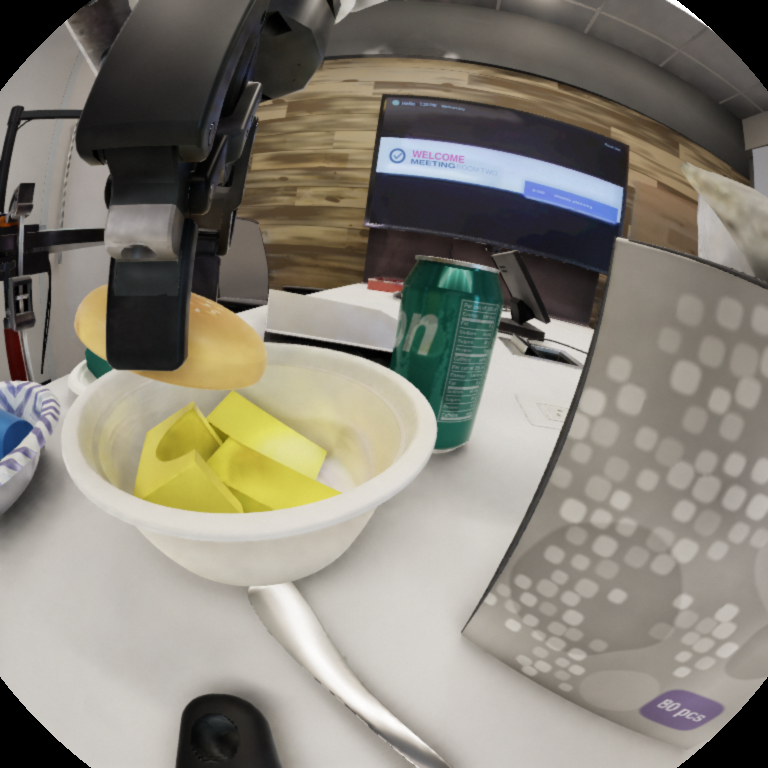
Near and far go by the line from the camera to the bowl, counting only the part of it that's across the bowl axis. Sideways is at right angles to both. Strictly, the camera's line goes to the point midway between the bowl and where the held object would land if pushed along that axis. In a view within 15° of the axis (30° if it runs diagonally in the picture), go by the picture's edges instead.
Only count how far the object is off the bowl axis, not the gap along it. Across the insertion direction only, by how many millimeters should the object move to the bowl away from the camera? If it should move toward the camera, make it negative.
+2 mm
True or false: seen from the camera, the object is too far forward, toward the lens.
True
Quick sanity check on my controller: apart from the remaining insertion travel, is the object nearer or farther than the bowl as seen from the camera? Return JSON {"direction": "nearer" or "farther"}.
{"direction": "nearer"}
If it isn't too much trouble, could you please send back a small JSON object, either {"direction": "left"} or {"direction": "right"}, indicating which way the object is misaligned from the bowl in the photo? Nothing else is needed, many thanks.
{"direction": "left"}
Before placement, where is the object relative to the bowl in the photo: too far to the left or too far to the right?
It's too far to the left.
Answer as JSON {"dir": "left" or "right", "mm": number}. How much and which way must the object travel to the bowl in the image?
{"dir": "right", "mm": 30}
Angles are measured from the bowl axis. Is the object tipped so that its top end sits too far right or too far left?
right
